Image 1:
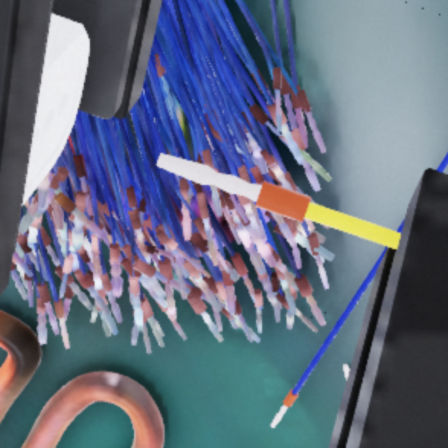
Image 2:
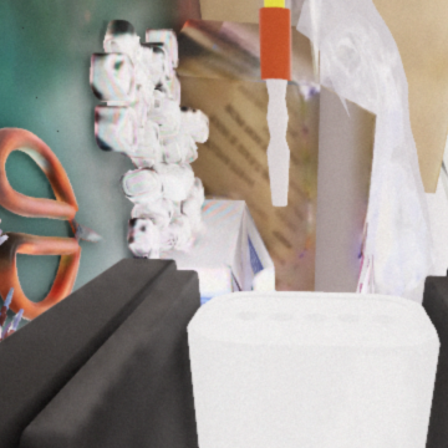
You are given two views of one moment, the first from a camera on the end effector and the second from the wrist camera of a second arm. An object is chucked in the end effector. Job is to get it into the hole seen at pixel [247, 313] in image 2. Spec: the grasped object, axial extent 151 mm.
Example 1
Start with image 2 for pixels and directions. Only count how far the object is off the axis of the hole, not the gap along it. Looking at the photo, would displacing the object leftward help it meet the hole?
Yes
